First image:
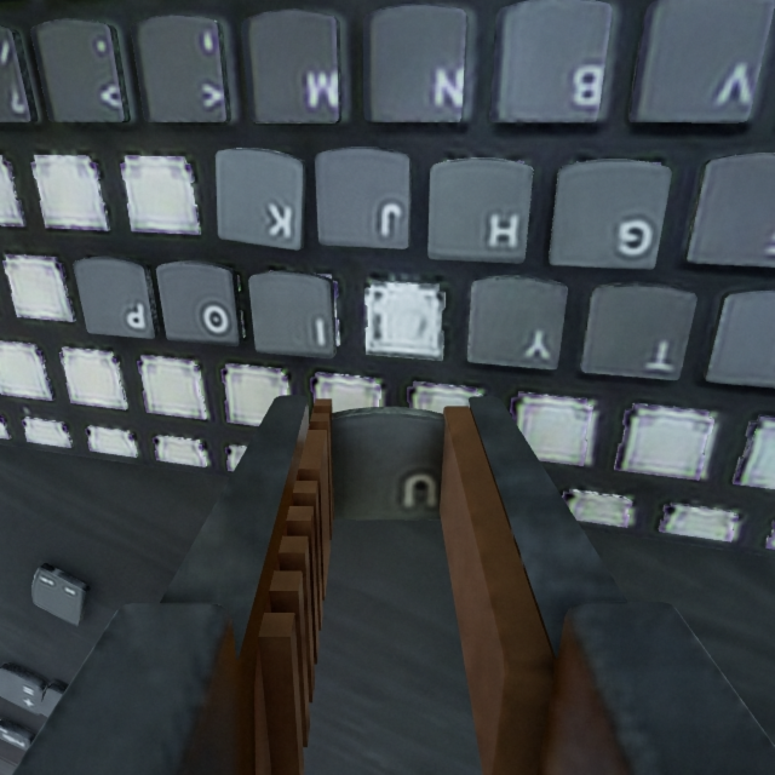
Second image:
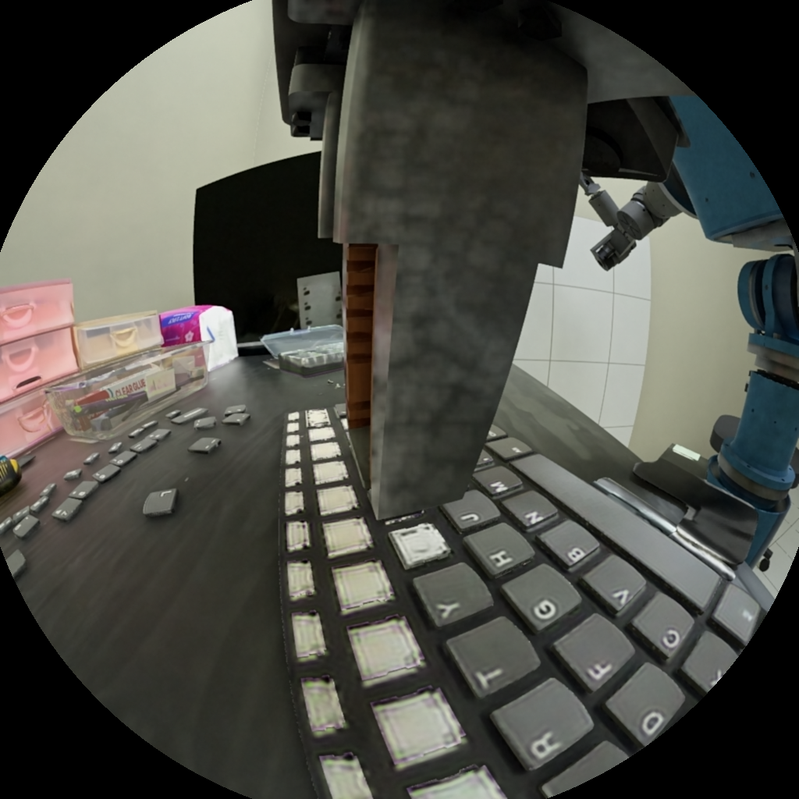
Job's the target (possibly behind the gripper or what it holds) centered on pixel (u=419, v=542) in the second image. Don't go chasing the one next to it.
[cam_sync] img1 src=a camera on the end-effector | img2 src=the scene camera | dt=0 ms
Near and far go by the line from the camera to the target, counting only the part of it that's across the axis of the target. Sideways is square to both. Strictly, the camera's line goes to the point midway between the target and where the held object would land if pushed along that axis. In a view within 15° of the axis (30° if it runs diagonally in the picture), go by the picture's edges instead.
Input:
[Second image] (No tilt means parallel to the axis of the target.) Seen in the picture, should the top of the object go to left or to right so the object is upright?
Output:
left

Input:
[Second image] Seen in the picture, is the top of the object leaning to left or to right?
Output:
right

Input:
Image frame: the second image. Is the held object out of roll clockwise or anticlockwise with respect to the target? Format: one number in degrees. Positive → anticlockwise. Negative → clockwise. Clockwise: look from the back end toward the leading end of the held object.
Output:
-1

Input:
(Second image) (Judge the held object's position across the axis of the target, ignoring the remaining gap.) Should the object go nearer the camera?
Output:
No

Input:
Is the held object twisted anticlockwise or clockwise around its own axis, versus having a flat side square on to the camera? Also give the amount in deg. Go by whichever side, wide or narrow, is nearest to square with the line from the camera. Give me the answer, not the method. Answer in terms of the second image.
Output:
19° anticlockwise

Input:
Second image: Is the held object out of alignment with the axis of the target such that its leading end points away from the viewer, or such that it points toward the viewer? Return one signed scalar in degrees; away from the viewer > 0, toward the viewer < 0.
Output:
14

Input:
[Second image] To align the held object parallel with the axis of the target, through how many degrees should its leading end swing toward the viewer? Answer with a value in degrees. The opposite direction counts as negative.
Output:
14
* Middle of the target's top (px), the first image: (403, 321)
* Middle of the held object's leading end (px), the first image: (387, 461)
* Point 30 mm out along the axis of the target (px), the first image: (353, 391)
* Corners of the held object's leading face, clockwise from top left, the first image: (324, 405), (452, 407), (444, 511), (327, 510)
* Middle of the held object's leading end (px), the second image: (393, 452)
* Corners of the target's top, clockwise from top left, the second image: (388, 532), (431, 521), (452, 552), (405, 567)
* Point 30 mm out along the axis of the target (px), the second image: (420, 447)
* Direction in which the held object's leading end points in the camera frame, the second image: [-0.05, 0.84, 0.54]
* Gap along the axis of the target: 33.0 mm
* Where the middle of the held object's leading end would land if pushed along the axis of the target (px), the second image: (398, 563)
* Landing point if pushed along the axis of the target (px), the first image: (432, 366)
